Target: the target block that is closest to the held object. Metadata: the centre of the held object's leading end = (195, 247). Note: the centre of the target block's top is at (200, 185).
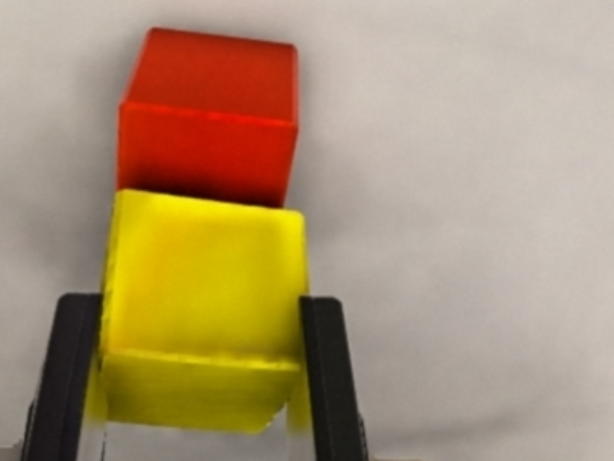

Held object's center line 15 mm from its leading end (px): (193, 325)
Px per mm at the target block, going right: 5.9
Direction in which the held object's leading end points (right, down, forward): [0.00, -0.69, 0.73]
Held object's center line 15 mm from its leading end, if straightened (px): (184, 312)
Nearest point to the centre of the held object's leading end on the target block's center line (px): (197, 207)
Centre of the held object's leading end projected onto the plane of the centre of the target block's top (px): (198, 226)
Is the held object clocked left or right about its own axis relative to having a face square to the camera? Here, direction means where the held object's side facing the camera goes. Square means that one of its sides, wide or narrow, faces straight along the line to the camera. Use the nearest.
Right
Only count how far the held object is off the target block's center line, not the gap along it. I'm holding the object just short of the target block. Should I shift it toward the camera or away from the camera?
I should shift it toward the camera.
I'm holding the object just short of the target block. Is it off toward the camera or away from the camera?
It's off away from the camera.
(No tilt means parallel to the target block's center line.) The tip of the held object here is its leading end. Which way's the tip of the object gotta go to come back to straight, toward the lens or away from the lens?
Away
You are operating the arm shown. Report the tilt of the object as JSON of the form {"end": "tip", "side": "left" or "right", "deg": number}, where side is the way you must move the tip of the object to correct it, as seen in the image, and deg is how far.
{"end": "tip", "side": "right", "deg": 7}
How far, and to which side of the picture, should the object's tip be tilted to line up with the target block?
7° to the right
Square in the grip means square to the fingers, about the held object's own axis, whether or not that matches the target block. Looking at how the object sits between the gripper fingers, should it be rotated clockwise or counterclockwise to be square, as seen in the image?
Counterclockwise
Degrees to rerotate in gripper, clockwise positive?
-10°
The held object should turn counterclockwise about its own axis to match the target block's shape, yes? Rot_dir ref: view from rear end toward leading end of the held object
Yes
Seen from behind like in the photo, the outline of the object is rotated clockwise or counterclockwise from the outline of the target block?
clockwise
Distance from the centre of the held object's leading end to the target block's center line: 9.3 mm
